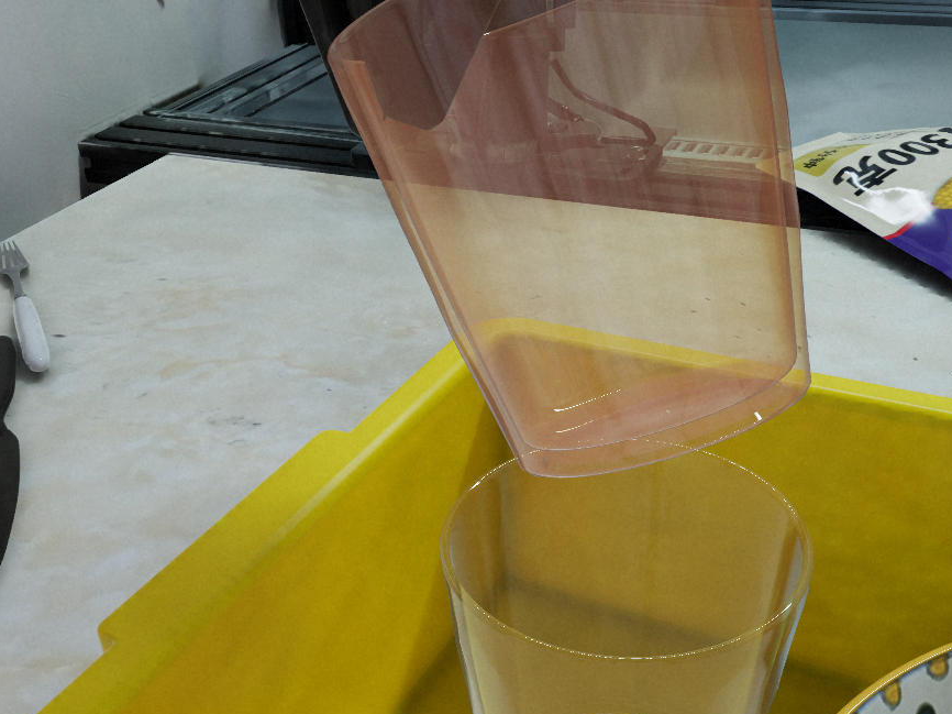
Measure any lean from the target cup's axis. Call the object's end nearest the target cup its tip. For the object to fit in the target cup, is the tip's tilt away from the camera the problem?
No
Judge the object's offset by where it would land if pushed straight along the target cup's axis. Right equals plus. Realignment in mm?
-7.3 mm
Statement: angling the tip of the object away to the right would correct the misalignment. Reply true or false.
false
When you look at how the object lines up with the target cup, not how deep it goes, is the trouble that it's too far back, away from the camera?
No
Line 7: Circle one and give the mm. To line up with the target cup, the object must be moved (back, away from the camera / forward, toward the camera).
Back, away from the camera, 1.4 mm
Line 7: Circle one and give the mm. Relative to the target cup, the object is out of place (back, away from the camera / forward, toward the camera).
Forward, toward the camera, 1.4 mm
